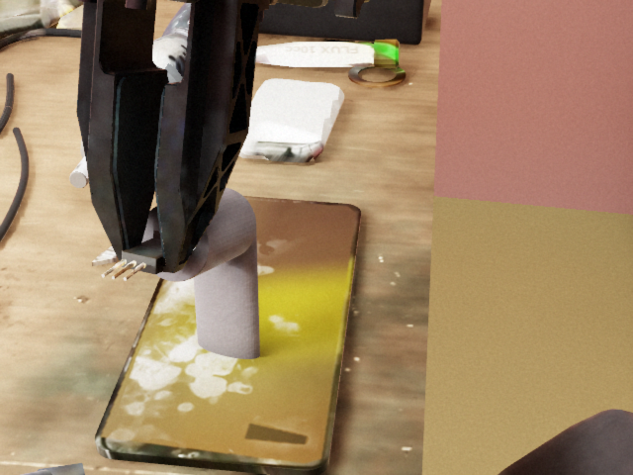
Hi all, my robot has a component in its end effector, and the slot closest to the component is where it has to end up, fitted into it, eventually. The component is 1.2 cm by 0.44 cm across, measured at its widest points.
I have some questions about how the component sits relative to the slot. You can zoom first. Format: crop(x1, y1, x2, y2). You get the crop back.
crop(60, 190, 210, 340)
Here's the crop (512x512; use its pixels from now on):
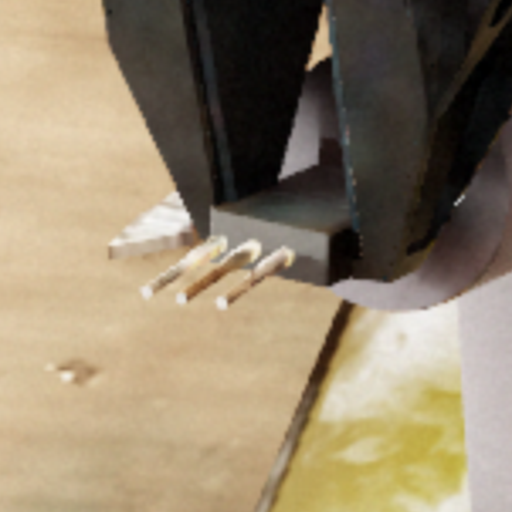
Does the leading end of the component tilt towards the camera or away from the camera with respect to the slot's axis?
towards
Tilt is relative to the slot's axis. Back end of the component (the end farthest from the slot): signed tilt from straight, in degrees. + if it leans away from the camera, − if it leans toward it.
3°
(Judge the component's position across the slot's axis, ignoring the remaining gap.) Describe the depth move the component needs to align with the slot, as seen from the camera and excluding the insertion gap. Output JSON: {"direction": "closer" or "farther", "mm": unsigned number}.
{"direction": "closer", "mm": 0.7}
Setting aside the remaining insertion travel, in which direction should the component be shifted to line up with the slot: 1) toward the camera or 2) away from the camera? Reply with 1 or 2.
1
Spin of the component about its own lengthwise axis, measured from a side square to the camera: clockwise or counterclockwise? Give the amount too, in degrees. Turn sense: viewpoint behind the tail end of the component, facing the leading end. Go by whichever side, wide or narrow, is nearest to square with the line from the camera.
clockwise, 34 degrees
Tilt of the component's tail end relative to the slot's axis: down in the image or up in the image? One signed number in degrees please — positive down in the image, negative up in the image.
2
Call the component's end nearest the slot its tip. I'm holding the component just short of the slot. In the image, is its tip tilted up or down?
Up
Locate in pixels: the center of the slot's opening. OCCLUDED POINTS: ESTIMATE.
(385, 180)
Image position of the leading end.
(378, 201)
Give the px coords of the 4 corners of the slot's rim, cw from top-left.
(320, 136), (456, 165), (450, 224), (314, 194)
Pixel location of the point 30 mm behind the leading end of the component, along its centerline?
(190, 290)
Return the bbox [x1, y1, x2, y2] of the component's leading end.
[314, 163, 443, 240]
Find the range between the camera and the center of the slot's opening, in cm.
31.5 cm
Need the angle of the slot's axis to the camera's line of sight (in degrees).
28 degrees
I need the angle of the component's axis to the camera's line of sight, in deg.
32 degrees
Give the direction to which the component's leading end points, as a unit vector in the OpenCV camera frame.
[0.35, -0.22, 0.91]
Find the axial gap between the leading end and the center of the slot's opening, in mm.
1.2 mm
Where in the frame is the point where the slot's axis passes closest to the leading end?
(378, 182)
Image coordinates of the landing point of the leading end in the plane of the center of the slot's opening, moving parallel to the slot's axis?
(384, 198)
